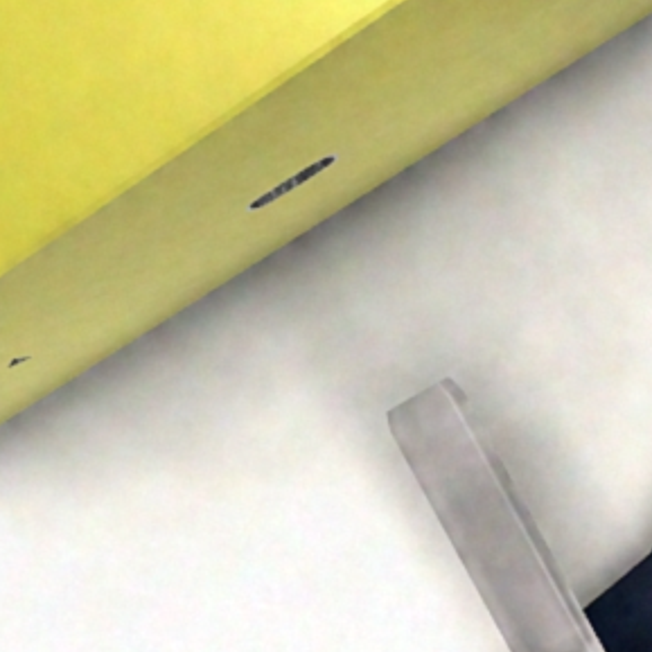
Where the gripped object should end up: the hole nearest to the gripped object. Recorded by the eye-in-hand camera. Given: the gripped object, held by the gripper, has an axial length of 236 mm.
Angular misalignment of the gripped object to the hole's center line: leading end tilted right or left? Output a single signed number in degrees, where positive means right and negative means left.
1

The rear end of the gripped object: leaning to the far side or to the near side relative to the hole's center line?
Near side

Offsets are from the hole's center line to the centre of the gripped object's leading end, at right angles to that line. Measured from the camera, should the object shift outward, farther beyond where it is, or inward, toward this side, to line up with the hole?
Outward

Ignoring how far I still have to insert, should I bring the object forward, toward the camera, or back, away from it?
I should bring it back.
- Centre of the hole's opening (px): (292, 183)
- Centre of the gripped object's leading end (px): (417, 395)
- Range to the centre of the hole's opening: 12.8 cm
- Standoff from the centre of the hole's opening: 32 mm
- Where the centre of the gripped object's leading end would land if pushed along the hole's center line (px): (290, 175)
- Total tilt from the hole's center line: 5°
